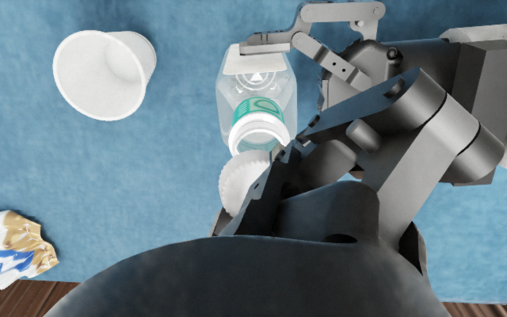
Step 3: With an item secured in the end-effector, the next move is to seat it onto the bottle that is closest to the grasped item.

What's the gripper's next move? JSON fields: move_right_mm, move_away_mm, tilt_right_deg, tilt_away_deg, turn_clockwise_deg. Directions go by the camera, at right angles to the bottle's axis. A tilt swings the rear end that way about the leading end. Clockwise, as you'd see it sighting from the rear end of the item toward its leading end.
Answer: {"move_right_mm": 3.8, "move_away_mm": -4.8, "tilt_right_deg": -11, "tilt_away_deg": 3, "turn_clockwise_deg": 0}
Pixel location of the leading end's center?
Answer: [253, 181]
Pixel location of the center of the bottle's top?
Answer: [259, 153]
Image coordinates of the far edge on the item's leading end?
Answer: [254, 211]
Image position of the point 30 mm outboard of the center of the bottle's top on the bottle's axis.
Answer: [260, 181]
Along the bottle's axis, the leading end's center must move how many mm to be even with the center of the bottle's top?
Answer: 22 mm
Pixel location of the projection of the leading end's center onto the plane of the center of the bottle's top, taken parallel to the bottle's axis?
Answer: [253, 161]
